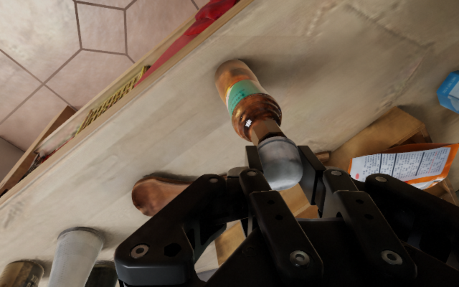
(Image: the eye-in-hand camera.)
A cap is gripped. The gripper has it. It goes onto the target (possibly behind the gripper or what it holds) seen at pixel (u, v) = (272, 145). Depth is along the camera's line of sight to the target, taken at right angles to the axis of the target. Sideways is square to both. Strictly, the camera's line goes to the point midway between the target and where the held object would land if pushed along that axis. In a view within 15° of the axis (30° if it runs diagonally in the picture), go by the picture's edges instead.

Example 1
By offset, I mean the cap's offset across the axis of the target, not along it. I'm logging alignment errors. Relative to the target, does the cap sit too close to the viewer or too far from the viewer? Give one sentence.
It sits too close to the viewer.
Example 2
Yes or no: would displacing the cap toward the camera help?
No
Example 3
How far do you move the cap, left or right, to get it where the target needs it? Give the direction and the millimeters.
1 mm right
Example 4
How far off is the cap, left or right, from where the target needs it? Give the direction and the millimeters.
1 mm left
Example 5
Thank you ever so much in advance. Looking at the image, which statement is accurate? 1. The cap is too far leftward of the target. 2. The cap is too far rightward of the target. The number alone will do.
1
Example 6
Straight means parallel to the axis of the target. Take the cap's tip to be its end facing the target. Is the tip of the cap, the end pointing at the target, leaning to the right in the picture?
Yes
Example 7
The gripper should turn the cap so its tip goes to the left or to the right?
So the tip goes to the left.
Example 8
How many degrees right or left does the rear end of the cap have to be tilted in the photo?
10° right.
